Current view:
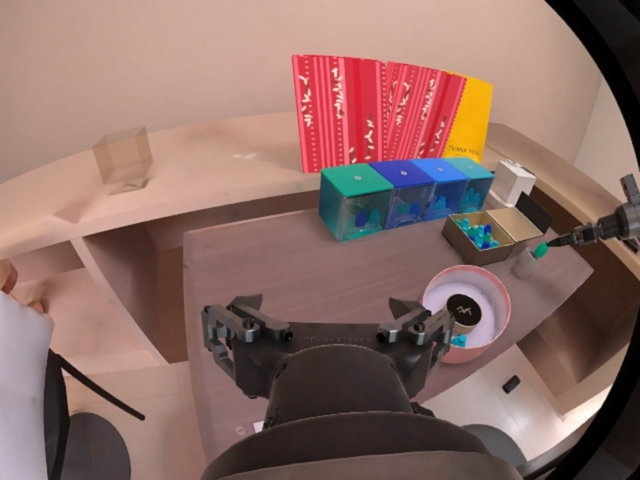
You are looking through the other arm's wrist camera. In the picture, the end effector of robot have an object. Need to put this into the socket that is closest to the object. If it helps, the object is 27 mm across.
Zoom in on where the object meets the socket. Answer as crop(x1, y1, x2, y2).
crop(490, 200, 590, 300)
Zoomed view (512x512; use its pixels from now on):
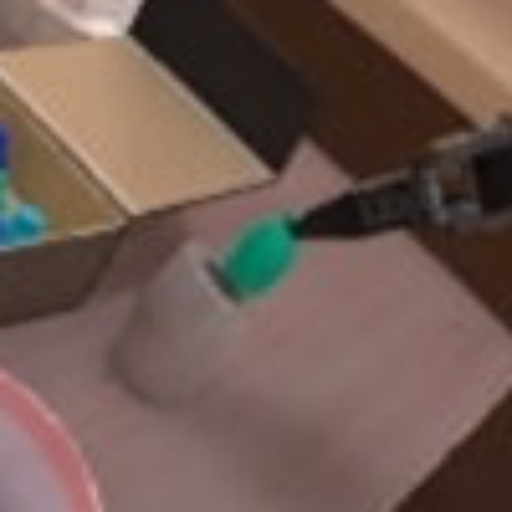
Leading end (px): (239, 279)
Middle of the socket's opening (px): (223, 280)
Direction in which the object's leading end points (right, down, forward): [-0.36, 0.65, 0.67]
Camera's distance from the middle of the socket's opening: 70.4 cm
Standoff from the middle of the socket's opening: 7 mm
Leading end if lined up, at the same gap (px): (232, 271)
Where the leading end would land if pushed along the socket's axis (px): (229, 289)
